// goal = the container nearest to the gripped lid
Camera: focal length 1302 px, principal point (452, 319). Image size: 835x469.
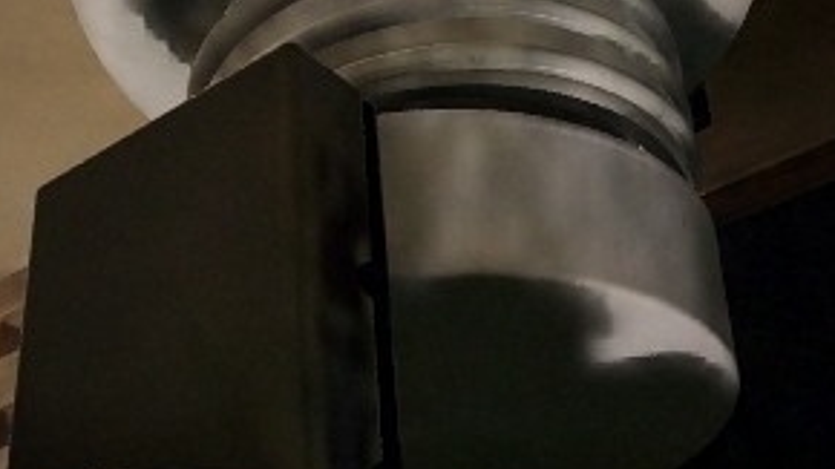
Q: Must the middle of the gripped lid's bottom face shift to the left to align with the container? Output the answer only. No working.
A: No
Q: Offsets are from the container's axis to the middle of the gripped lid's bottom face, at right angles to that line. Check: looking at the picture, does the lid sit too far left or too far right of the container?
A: Too far left
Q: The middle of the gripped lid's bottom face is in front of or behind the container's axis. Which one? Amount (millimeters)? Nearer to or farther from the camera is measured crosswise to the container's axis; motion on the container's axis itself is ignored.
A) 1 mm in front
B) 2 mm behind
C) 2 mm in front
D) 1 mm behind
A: B
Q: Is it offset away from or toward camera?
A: Away
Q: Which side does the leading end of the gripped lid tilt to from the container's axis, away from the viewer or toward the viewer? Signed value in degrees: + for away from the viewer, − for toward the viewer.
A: -1
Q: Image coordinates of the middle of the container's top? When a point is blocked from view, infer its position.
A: (449, 244)
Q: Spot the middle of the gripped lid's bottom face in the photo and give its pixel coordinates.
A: (431, 286)
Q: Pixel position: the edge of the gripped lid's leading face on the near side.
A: (412, 107)
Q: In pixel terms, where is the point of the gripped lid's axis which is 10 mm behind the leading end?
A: (440, 414)
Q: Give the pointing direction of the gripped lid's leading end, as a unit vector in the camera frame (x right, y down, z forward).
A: [-0.07, -0.87, 0.49]
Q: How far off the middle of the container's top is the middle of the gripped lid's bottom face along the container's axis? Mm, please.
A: 2 mm
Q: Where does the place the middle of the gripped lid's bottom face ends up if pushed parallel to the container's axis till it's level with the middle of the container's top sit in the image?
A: (429, 259)
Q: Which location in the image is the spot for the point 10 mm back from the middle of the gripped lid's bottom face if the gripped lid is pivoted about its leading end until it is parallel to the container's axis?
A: (442, 413)
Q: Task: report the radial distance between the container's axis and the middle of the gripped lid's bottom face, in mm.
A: 2 mm
